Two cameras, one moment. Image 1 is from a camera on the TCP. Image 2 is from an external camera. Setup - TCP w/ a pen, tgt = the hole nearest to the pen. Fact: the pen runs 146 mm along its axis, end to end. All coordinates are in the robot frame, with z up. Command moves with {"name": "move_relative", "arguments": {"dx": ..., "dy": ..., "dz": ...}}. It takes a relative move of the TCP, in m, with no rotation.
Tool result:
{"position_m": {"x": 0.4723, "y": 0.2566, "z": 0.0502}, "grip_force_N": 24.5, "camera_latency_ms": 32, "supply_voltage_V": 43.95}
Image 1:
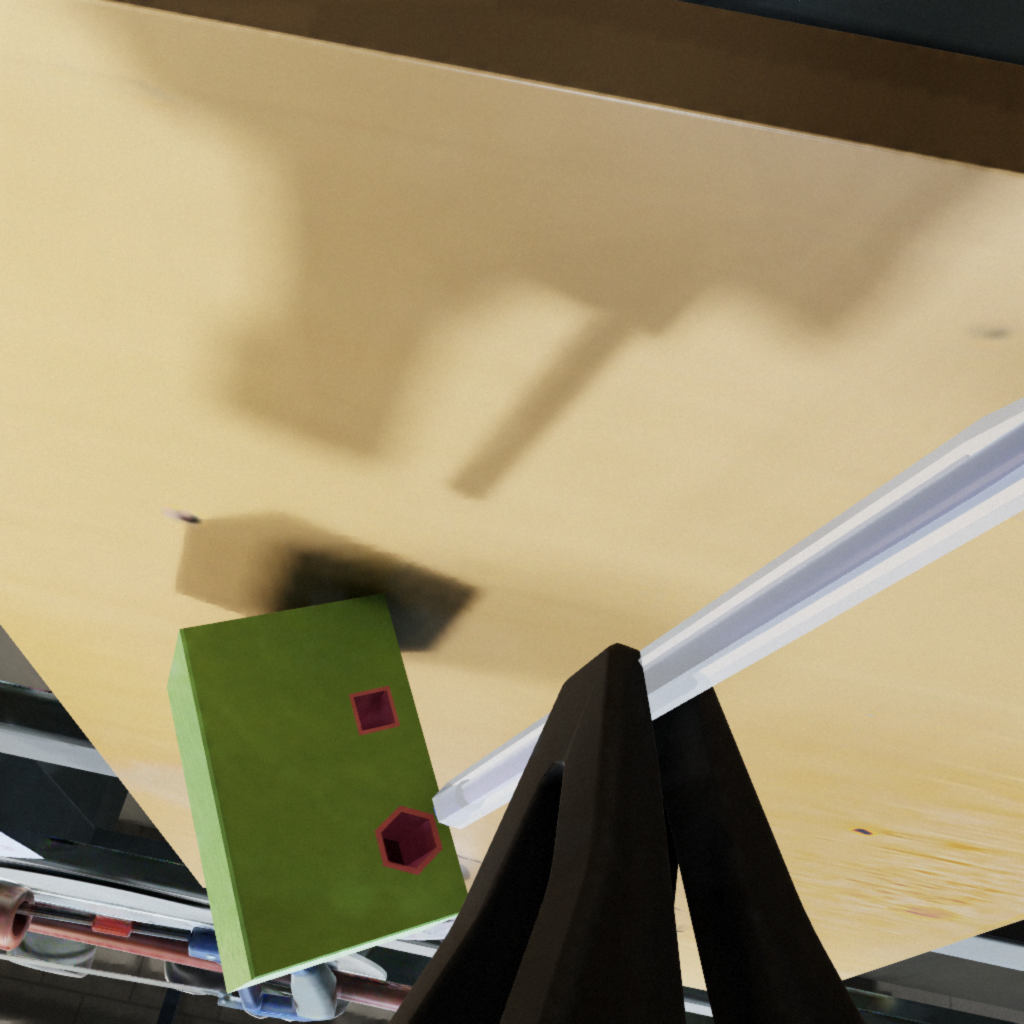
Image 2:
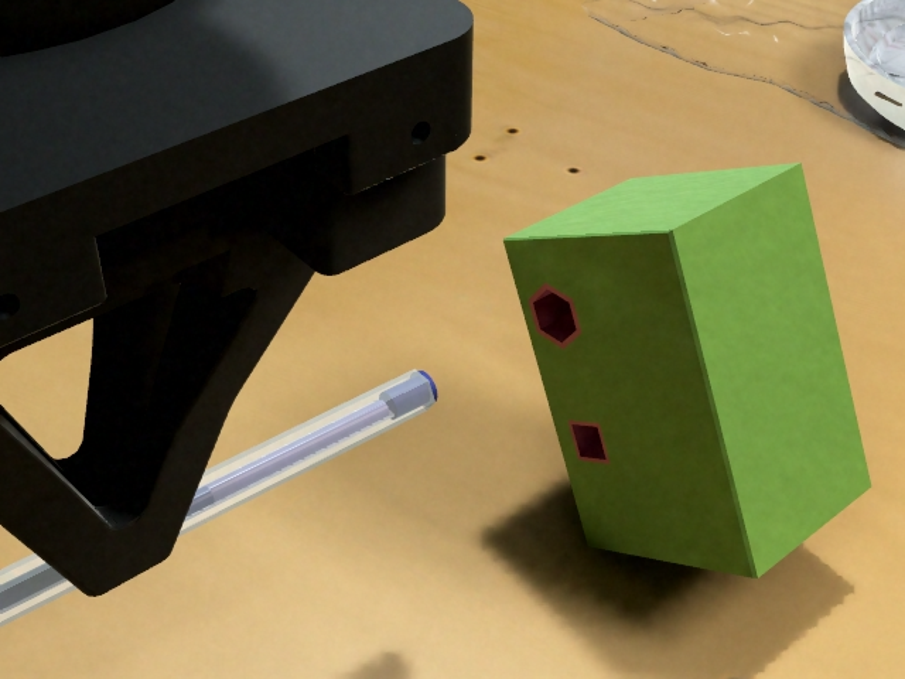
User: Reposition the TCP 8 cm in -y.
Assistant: {"name": "move_relative", "arguments": {"dx": 0.0000, "dy": -0.0800, "dz": 0.0000}}
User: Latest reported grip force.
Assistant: 24.5 N
